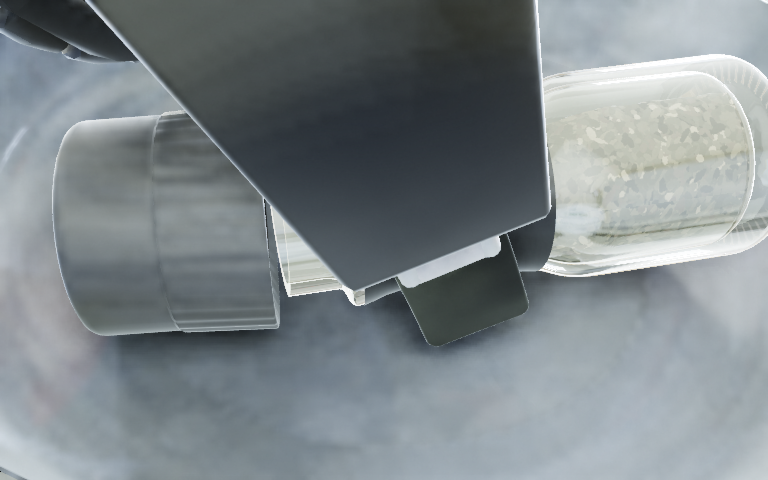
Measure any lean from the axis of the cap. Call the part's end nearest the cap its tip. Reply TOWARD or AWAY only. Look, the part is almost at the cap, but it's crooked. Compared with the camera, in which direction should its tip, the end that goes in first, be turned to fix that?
TOWARD

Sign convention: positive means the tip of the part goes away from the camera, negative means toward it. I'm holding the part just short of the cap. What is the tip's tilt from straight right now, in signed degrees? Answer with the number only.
2

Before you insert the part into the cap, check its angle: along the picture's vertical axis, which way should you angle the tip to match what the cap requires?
Up

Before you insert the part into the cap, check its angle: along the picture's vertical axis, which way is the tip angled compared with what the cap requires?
Down

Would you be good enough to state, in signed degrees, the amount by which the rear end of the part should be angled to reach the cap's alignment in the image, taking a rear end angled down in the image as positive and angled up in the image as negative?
+4°
